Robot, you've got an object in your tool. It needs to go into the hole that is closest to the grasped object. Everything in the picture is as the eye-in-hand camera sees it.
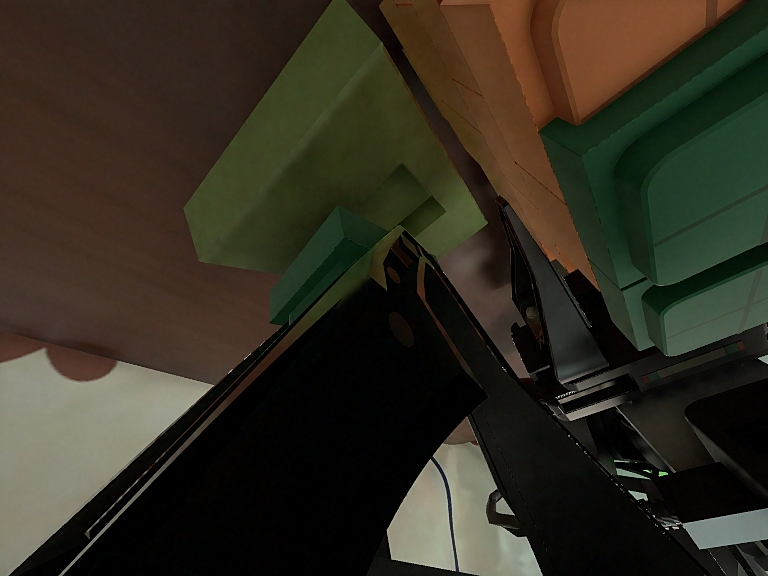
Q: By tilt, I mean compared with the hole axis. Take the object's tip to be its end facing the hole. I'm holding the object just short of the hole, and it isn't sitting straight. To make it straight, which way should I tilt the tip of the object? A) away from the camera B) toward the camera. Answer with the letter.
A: B
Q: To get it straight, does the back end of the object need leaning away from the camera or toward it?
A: Away from the camera
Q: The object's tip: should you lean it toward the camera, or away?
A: toward
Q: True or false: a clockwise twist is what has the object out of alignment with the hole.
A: False
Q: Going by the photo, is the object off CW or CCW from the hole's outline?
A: It's off 11° CCW.
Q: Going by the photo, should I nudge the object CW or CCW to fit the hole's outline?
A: Nudge it 11° CW.
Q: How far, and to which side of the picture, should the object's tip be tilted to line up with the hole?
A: 11° to the left
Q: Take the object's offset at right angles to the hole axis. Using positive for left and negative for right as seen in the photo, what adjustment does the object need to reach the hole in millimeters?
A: -13 mm
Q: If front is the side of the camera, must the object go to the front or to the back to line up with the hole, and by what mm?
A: To the back, 9 mm.
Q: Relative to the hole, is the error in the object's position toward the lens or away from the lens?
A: Toward the lens
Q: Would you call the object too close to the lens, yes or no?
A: Yes
